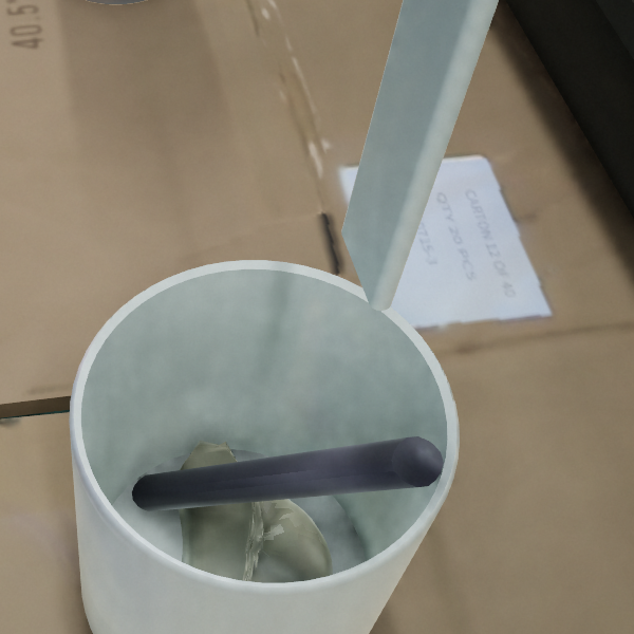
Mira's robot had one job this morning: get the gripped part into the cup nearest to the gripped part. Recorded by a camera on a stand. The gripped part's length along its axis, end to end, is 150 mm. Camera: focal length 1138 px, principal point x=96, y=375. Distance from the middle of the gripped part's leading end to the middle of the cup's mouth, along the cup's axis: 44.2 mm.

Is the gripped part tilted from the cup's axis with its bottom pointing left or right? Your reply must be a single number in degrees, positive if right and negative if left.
0

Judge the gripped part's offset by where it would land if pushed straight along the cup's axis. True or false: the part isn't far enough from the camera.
False

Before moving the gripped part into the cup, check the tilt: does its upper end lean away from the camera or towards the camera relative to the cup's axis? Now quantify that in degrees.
1 degree towards

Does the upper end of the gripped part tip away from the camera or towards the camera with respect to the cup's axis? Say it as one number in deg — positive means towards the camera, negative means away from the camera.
1

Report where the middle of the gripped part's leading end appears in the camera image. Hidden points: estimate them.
x=365, y=268

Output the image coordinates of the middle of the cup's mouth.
x=262, y=409

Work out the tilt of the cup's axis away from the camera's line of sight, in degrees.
32

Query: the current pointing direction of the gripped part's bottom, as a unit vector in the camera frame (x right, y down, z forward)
[0.02, 0.54, 0.84]

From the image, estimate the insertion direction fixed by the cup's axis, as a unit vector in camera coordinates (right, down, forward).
[0.01, 0.55, 0.84]

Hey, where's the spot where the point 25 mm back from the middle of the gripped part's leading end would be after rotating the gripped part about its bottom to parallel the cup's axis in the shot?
x=394, y=172

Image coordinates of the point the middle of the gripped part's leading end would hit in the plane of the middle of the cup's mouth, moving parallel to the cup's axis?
x=326, y=398

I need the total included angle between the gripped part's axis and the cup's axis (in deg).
1
